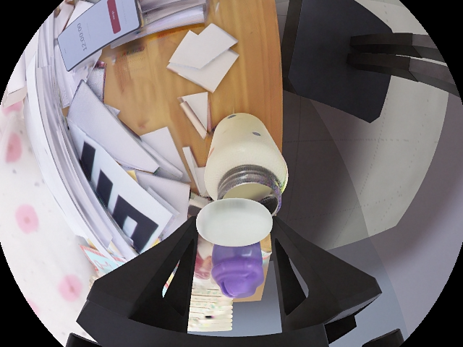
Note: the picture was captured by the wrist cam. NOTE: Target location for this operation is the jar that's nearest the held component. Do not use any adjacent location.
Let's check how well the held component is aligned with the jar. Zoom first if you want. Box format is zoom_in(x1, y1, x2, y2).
zoom_in(130, 120, 300, 290)
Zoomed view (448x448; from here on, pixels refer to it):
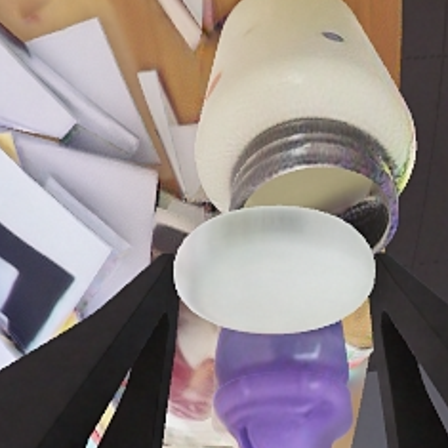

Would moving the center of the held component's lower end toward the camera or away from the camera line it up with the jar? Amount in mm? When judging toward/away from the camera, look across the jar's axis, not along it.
1.3 mm away

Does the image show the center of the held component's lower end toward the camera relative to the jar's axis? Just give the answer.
Yes

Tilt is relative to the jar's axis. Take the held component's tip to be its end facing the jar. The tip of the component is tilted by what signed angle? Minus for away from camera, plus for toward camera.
+10°

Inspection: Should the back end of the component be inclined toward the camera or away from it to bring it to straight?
The back end should be inclined 10° toward the camera.

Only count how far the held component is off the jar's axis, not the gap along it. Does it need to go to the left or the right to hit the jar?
right

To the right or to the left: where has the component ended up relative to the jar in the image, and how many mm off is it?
To the left, 11.8 mm
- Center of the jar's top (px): (316, 227)
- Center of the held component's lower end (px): (274, 253)
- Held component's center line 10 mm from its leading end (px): (274, 287)
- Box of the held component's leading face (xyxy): [186, 200, 360, 291]
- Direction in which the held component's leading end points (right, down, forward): [0.00, -0.70, 0.72]
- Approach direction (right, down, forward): [-0.01, -0.56, 0.83]
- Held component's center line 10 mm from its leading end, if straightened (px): (274, 283)
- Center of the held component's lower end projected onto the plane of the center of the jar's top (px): (273, 227)
